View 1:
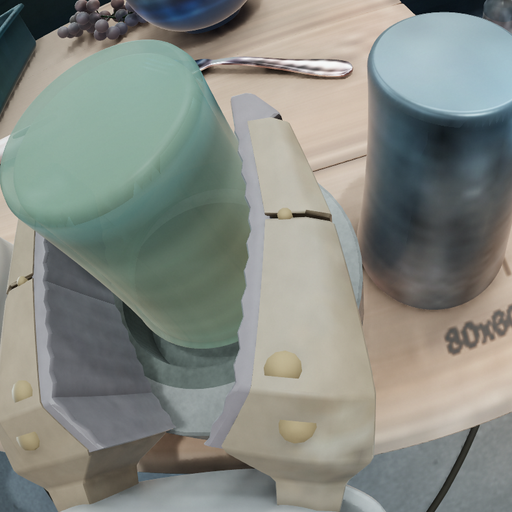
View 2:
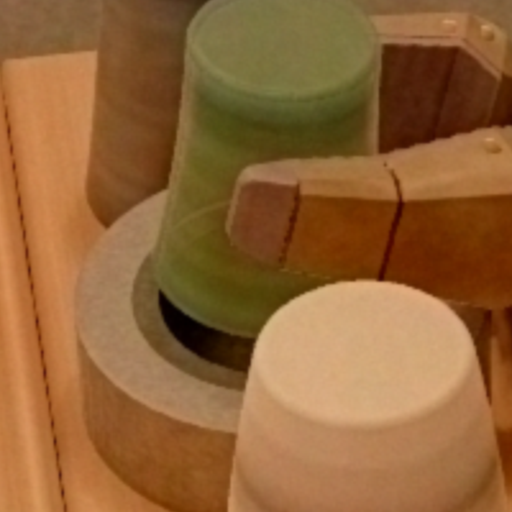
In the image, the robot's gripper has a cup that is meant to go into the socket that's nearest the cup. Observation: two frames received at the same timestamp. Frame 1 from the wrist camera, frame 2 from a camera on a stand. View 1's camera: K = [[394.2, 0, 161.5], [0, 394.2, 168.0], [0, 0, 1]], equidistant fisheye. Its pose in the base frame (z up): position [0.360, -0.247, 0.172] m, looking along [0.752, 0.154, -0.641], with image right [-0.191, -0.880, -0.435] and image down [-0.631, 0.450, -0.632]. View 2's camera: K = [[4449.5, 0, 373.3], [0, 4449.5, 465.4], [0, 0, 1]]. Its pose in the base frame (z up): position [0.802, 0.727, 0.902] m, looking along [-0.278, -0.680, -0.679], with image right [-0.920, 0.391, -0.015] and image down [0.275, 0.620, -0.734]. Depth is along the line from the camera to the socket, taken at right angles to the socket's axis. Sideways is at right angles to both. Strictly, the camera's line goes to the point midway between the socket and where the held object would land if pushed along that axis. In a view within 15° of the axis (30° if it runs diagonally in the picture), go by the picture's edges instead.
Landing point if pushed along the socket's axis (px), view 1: [215, 268]
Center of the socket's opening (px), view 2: [282, 293]

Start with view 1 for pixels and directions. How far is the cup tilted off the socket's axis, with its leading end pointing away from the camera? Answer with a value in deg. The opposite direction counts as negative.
4.6

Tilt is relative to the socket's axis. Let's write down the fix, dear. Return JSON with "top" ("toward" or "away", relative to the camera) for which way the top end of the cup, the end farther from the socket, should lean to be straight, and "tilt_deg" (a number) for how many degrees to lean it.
{"top": "away", "tilt_deg": 4.6}
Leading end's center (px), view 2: [268, 266]
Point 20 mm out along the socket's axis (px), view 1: [182, 254]
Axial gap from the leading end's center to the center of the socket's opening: 6.5 mm
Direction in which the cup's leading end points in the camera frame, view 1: [0.43, 0.57, 0.70]
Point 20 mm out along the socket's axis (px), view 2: [280, 241]
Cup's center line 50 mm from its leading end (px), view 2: [277, 132]
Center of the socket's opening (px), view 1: [202, 278]

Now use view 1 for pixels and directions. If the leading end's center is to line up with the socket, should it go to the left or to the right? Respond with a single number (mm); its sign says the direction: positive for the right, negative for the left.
-6.4

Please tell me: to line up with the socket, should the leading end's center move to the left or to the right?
Left
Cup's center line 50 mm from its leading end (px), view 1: [151, 193]

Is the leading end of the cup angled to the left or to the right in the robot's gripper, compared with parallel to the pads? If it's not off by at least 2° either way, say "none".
none
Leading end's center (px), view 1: [209, 260]
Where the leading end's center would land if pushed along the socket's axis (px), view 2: [269, 282]
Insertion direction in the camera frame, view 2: [0.01, 0.73, 0.68]

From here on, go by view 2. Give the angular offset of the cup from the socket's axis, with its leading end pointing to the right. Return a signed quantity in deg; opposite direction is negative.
-5.0

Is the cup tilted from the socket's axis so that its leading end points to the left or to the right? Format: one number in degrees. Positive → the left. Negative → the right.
5.0
